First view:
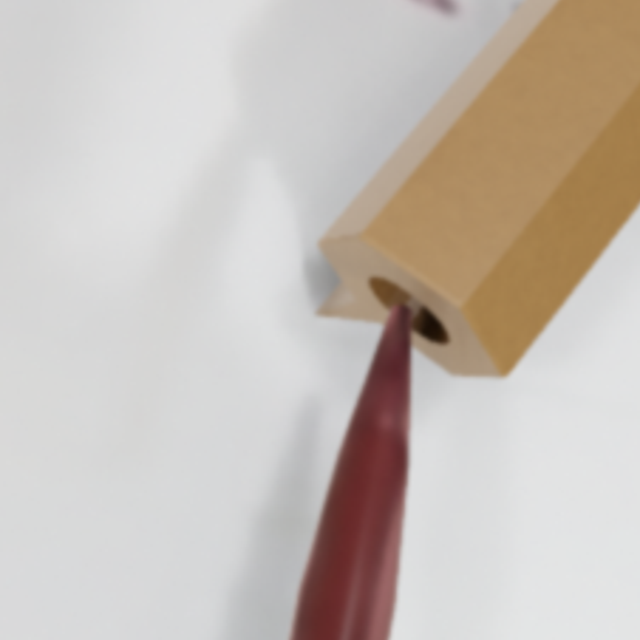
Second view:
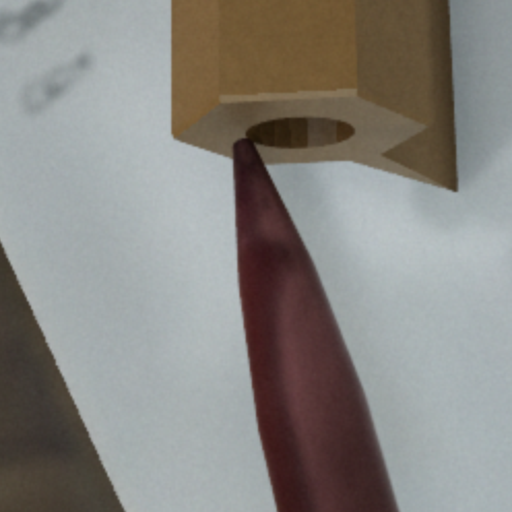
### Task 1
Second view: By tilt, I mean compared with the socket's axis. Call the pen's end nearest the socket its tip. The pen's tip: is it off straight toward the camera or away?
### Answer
Away, by 25°.
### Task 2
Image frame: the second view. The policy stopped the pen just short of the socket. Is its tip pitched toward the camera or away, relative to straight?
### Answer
Its tip is pitched away from the camera.
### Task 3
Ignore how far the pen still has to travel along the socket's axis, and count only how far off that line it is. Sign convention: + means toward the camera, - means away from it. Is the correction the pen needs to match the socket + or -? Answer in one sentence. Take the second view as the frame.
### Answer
The correction is -.
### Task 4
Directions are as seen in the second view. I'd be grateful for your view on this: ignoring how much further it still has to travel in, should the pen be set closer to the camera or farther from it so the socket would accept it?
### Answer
farther
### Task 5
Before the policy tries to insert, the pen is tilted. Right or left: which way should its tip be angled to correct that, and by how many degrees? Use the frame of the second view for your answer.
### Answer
Right, 11 degrees
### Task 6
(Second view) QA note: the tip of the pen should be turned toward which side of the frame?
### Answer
Right
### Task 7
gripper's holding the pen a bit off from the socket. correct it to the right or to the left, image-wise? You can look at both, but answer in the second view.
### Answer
to the right
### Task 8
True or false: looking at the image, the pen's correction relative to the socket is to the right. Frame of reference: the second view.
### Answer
True
